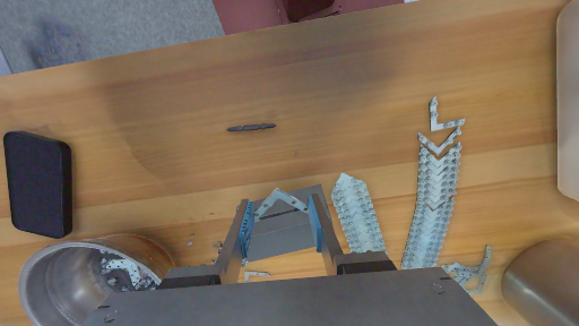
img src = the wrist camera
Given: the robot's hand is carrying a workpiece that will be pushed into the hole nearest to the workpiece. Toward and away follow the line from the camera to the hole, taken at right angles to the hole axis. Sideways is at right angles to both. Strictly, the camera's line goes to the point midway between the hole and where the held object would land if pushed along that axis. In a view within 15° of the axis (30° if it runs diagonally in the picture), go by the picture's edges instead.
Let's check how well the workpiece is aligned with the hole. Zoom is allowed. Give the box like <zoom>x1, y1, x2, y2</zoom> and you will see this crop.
<zoom>230, 180, 350, 300</zoom>
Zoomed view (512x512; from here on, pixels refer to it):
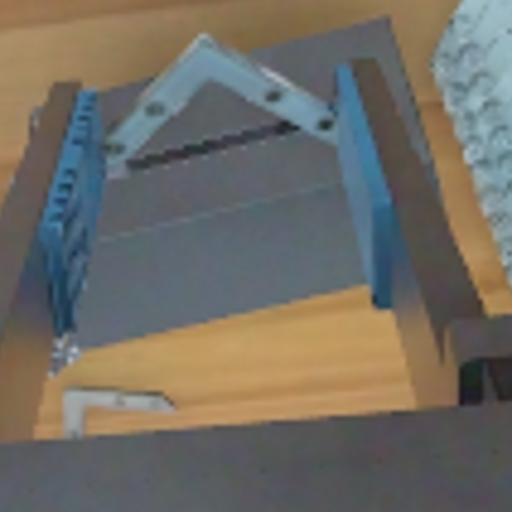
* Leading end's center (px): (224, 158)
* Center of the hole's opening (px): (227, 141)
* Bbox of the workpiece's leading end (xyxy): [106, 140, 342, 175]
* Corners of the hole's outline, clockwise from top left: (124, 160), (330, 108), (333, 122), (123, 175)
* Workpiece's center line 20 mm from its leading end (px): (212, 91)
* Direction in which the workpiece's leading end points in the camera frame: [0.10, 0.82, 0.56]
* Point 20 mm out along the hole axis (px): (203, 89)
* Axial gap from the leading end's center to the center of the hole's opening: 19.9 mm
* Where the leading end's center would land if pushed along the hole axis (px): (248, 210)
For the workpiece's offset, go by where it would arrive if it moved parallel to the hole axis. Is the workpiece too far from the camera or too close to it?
Too close to the camera, by 21.2 mm.
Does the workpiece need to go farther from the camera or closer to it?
Farther from the camera, by 21.2 mm.
